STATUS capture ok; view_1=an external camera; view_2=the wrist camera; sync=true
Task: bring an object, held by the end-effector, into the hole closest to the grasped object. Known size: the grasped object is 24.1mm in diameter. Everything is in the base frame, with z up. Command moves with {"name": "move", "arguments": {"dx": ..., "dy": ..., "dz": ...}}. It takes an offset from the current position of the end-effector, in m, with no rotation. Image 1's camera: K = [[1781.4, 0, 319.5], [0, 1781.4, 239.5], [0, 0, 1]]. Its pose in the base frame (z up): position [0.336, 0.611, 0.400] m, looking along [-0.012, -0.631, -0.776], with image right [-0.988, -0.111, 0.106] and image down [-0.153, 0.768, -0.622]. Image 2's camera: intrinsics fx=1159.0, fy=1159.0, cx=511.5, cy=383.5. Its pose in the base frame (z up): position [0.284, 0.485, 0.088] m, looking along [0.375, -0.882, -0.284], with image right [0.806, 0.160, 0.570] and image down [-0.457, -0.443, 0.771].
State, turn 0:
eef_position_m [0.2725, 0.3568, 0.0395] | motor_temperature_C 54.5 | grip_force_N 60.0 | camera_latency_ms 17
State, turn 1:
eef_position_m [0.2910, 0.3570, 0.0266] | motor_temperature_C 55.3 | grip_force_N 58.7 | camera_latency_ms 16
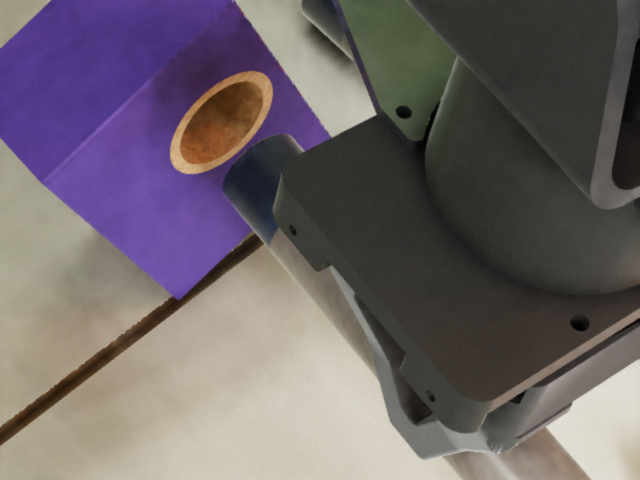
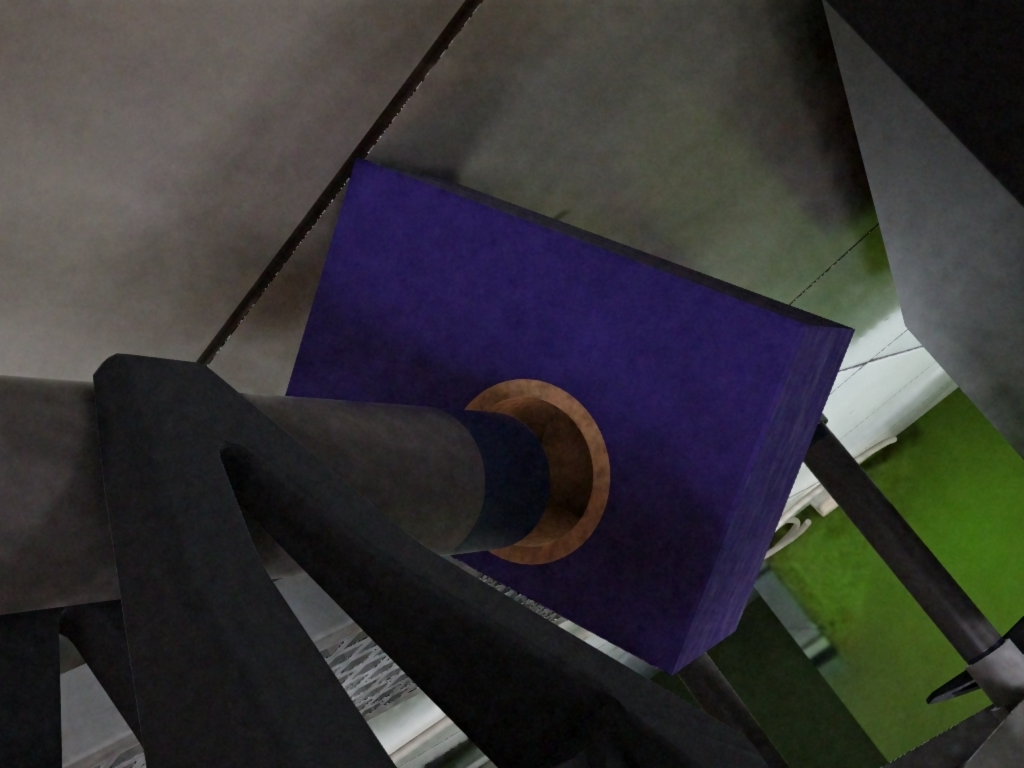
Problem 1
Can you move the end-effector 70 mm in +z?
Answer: {"name": "move", "arguments": {"dx": 0.0000, "dy": 0.0000, "dz": 0.0700}}

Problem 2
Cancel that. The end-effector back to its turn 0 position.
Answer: {"name": "move", "arguments": {"dx": -0.0185, "dy": -0.0002, "dz": 0.0129}}

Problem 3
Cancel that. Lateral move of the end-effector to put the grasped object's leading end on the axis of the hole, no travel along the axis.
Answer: {"name": "move", "arguments": {"dx": -0.0018, "dy": -0.0018, "dz": -0.0017}}
